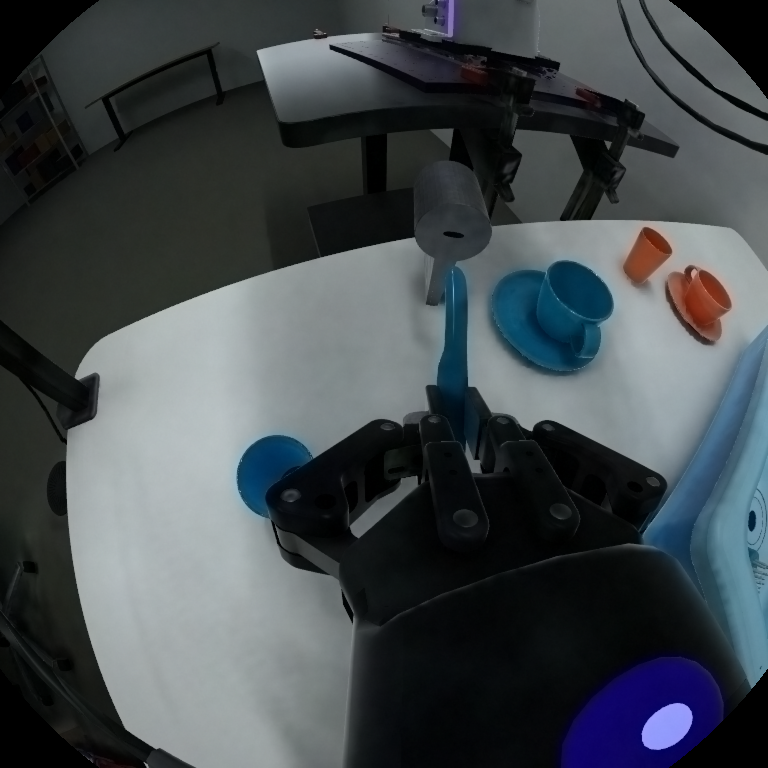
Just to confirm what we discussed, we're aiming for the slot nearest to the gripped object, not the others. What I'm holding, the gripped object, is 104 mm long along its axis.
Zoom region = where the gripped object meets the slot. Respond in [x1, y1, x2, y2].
[350, 180, 530, 360]
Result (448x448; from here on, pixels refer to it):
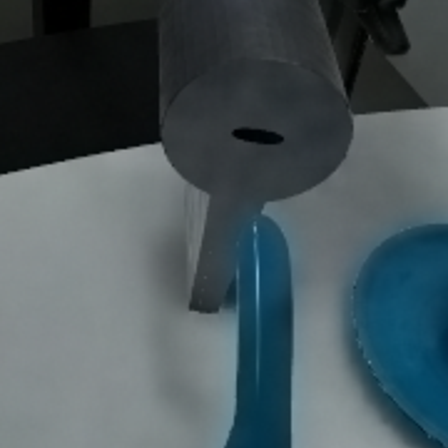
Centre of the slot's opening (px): (257, 136)
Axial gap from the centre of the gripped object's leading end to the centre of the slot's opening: 33.7 mm
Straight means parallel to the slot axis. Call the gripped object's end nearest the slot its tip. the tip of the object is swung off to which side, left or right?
right
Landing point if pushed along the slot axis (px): (249, 121)
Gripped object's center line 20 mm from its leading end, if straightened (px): (269, 286)
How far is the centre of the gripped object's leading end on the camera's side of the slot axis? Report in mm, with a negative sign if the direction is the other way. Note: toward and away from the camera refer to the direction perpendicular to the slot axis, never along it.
5.1
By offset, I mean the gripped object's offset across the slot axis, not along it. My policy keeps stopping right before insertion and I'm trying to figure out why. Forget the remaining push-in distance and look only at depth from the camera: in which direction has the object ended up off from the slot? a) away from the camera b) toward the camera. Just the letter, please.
b
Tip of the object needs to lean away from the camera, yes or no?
Yes
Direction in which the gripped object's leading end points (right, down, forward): [0.04, -1.00, 0.03]
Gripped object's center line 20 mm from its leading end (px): (263, 304)
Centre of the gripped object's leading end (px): (262, 216)
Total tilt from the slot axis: 23 degrees
